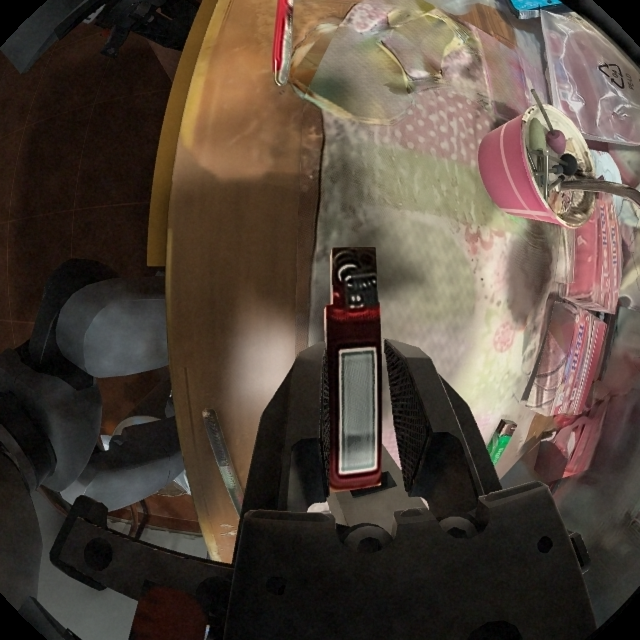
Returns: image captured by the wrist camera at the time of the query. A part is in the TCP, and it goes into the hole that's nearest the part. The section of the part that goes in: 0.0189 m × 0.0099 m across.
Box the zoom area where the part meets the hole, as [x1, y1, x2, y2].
[180, 280, 540, 640]
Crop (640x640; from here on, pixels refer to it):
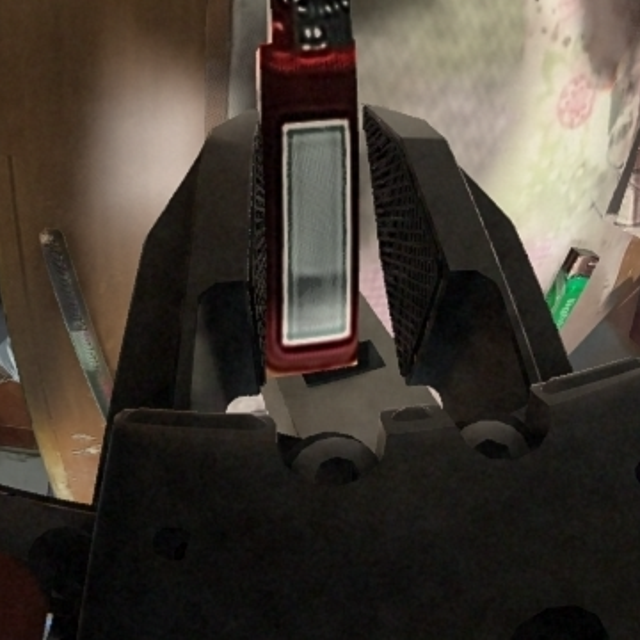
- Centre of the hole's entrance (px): [340, 363]
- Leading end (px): [308, 366]
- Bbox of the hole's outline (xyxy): [294, 339, 387, 388]
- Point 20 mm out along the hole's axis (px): [342, 300]
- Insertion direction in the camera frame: [0.08, 0.97, 0.23]
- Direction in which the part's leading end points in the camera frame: [0.03, 0.99, -0.12]
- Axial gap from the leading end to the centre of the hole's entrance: 10.9 mm
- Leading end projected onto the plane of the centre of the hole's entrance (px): [309, 398]
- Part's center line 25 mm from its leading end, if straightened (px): [305, 273]
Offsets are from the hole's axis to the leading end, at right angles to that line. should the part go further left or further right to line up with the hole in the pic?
further right
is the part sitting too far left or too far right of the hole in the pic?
too far left
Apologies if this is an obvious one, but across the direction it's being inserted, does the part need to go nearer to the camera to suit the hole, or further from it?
further
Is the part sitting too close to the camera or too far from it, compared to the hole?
Too close
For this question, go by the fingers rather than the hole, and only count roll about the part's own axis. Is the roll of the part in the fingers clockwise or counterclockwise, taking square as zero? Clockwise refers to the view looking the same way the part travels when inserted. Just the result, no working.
Counterclockwise
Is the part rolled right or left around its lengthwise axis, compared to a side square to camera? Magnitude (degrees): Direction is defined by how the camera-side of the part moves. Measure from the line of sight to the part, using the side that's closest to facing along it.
10° right
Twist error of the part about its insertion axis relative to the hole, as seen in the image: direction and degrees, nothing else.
clockwise 7°
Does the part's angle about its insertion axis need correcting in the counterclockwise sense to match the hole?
Yes.
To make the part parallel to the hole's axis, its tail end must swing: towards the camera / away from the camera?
Towards
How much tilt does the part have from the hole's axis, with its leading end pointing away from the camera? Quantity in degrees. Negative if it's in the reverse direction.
-20
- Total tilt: 20°
